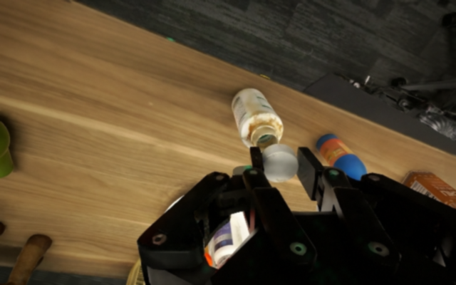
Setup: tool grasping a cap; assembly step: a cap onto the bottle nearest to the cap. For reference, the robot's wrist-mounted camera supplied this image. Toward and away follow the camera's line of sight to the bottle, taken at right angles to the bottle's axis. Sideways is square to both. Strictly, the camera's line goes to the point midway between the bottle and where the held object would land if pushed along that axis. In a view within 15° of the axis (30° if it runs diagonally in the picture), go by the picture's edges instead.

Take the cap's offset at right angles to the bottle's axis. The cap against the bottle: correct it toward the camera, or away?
away
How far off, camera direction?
7 mm too close to the camera.
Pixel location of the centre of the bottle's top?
(267, 143)
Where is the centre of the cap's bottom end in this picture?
(277, 159)
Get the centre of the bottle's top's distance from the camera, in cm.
20.5 cm
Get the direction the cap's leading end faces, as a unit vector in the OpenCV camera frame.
[0.01, -0.49, 0.87]
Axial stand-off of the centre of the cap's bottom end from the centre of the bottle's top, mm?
33 mm
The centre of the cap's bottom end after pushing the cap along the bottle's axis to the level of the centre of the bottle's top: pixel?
(266, 136)
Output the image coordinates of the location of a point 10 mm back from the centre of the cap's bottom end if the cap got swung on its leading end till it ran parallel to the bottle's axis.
(281, 167)
